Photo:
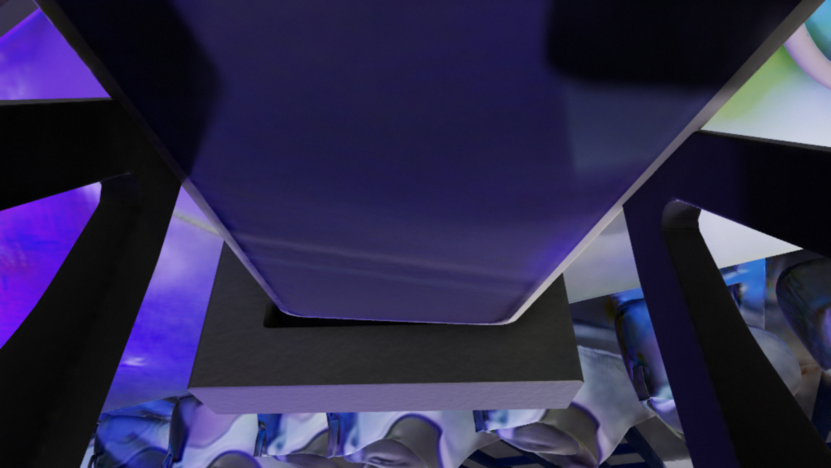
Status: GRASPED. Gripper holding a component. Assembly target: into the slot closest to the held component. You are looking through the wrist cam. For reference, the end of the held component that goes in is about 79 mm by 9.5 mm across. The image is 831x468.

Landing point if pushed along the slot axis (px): (399, 313)
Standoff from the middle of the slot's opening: 3.5 mm
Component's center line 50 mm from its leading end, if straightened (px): (387, 224)
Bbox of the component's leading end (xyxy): [296, 291, 498, 326]
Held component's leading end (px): (398, 309)

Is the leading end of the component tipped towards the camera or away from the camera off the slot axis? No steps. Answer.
Away

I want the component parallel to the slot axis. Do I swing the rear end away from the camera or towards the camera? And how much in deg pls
Away, 13 degrees

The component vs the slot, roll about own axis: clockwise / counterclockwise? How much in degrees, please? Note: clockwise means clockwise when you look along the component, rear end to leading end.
Clockwise, 2 degrees

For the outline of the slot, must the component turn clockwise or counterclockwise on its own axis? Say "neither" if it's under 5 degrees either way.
neither
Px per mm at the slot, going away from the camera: 2.5

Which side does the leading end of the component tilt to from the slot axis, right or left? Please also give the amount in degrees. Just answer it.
Left, 2 degrees

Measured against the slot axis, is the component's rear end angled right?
Yes

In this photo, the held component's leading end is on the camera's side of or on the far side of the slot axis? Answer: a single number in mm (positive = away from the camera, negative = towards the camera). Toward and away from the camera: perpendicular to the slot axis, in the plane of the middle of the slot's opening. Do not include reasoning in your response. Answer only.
-2.3

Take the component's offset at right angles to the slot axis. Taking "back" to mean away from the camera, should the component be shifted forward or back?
back
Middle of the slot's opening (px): (376, 311)
